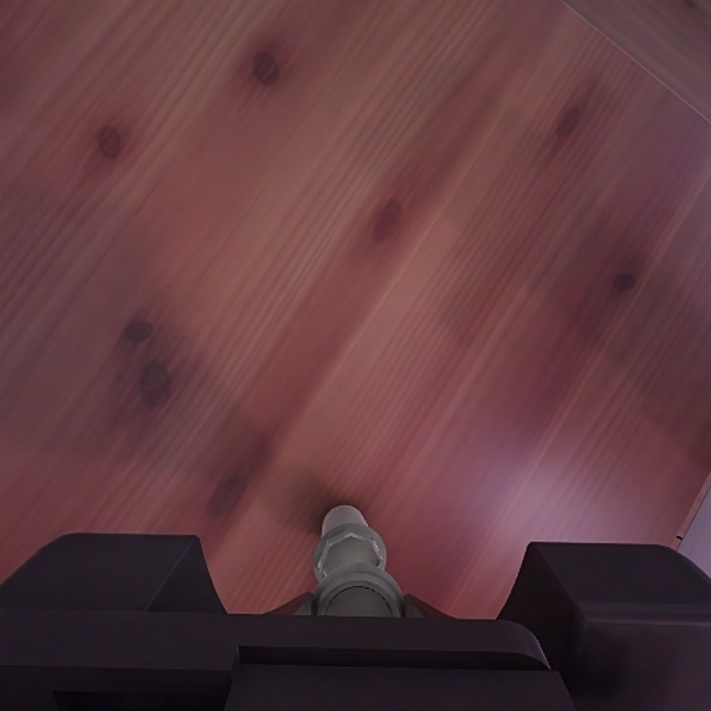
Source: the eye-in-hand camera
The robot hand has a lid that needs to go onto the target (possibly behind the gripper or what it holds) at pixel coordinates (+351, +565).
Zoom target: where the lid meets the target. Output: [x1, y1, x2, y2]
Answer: [250, 490, 450, 690]
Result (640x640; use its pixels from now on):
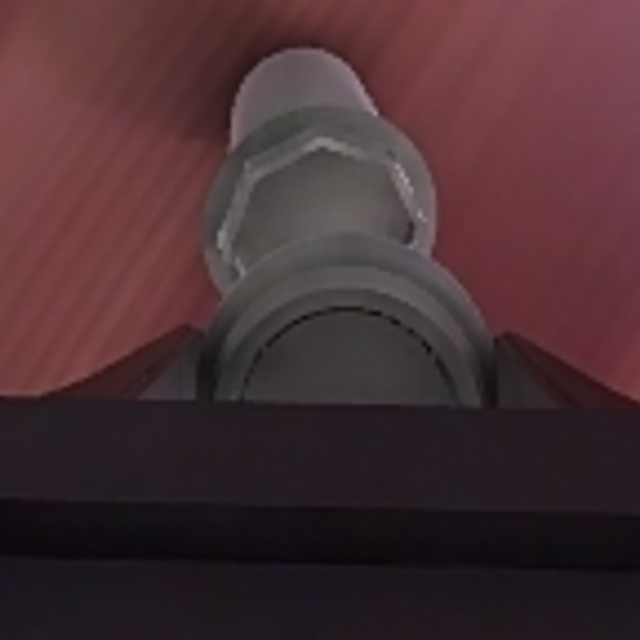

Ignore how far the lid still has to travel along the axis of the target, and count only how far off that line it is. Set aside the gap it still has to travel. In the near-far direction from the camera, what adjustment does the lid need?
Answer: Move it farther from the camera.

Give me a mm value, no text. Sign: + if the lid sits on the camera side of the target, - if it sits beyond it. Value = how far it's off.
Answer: 2.2

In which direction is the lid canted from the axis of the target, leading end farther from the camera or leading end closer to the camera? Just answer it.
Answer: farther

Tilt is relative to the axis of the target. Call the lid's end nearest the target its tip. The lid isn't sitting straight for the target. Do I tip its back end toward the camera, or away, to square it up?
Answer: Away

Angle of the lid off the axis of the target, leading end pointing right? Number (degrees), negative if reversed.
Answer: 7

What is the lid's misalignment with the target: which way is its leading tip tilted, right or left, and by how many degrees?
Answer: Right, 7 degrees
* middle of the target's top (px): [324, 240]
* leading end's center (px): [347, 390]
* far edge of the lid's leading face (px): [376, 551]
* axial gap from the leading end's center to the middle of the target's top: 32.8 mm
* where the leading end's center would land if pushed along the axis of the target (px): [316, 227]
